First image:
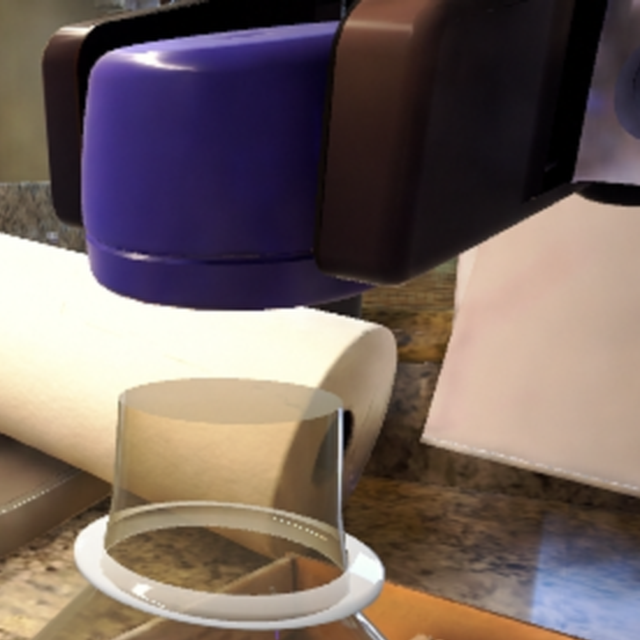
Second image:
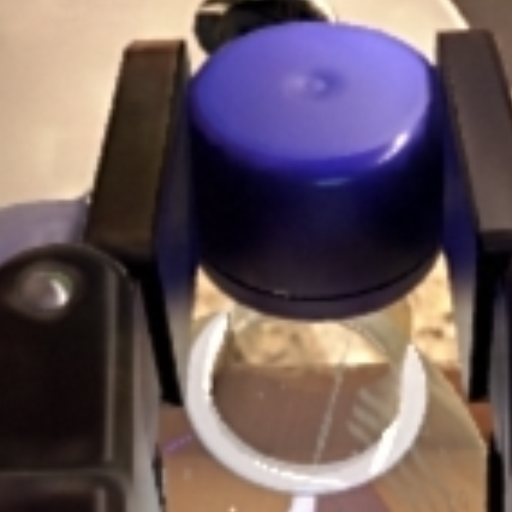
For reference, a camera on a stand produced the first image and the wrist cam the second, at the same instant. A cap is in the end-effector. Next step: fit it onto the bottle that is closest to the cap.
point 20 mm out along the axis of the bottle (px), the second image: (342, 217)
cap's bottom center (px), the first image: (235, 266)
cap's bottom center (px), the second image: (318, 233)
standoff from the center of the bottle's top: 14 mm

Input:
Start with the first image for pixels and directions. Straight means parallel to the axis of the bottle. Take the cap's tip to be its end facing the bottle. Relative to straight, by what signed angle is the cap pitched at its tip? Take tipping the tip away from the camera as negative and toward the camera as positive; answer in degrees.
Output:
-11°
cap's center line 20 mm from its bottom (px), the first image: (244, 56)
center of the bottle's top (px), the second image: (322, 314)

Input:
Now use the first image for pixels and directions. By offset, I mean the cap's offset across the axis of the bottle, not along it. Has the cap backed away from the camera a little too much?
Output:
No

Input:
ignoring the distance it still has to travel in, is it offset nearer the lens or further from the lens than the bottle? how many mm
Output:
nearer the lens, 3 mm
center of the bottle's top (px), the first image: (226, 397)
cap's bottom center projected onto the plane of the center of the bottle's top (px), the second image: (305, 301)
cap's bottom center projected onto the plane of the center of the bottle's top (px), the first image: (230, 403)

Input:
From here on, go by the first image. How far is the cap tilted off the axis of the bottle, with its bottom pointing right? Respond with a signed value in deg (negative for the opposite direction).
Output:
0

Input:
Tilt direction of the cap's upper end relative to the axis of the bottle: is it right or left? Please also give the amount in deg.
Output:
0 degrees
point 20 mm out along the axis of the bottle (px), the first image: (232, 210)
